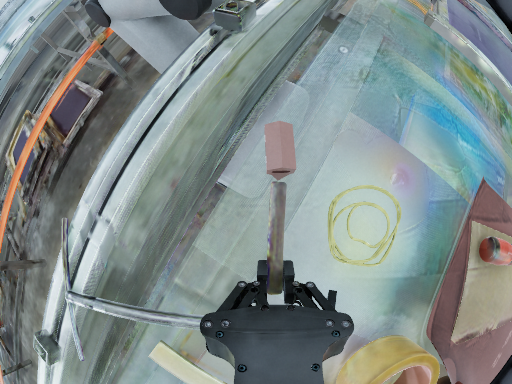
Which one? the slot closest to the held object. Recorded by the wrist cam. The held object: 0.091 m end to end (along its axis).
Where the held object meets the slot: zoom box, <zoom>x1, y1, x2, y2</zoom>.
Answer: <zoom>240, 140, 350, 250</zoom>
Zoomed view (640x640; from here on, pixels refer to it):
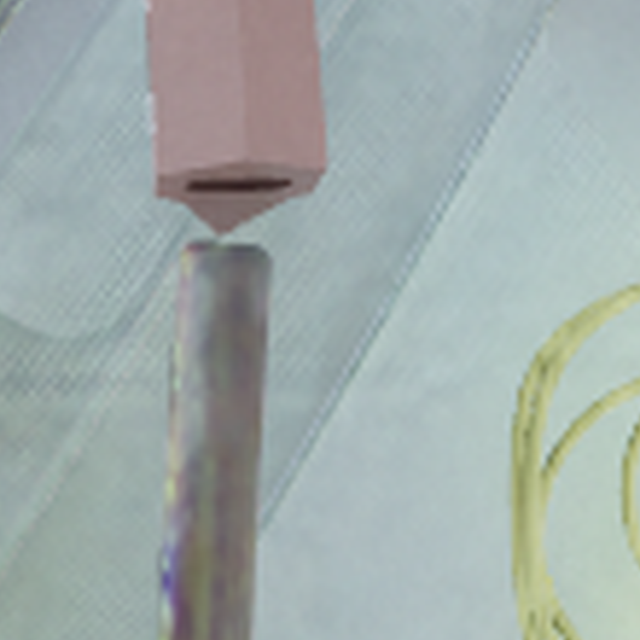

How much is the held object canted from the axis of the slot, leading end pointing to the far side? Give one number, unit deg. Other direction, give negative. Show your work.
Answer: If it were straight, the held object would be seen about 78° from end-on
It's seen about 80° from end-on
Its rear end leans 80 - 78 = 2° to the far side, so its leading end points to the near side
Answer: -2
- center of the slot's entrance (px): (238, 185)
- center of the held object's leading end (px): (224, 244)
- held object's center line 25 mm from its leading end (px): (219, 426)
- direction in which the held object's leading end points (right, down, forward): [0.04, -0.99, 0.13]
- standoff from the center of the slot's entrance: 7.7 mm
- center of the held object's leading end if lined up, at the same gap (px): (241, 240)
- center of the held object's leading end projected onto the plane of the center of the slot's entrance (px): (222, 189)
